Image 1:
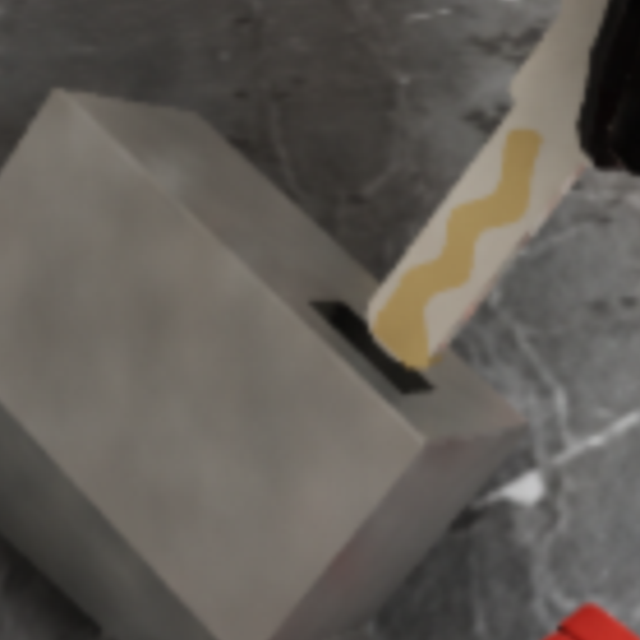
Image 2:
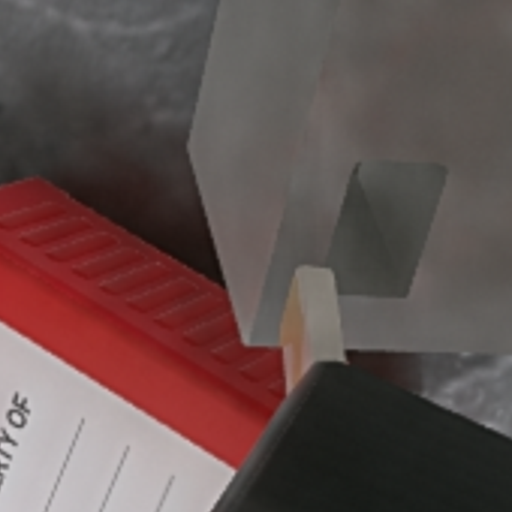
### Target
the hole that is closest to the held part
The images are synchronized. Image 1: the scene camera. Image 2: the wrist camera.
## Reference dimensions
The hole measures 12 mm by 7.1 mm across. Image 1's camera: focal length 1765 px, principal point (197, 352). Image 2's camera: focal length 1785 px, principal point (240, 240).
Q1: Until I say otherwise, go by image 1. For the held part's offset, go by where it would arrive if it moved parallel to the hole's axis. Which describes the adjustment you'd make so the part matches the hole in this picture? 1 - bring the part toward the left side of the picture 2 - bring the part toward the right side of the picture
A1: 1
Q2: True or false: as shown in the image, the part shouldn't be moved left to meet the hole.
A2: False
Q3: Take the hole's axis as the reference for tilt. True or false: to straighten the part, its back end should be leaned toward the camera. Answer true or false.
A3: false
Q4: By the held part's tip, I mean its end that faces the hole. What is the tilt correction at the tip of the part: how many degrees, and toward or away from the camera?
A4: 8° toward the camera
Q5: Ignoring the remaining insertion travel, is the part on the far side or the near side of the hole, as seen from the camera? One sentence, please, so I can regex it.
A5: It is on the near side.
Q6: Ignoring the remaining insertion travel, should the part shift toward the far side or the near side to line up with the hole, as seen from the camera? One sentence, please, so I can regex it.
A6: It should shift toward the far side.
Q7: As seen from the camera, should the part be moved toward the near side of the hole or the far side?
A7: far
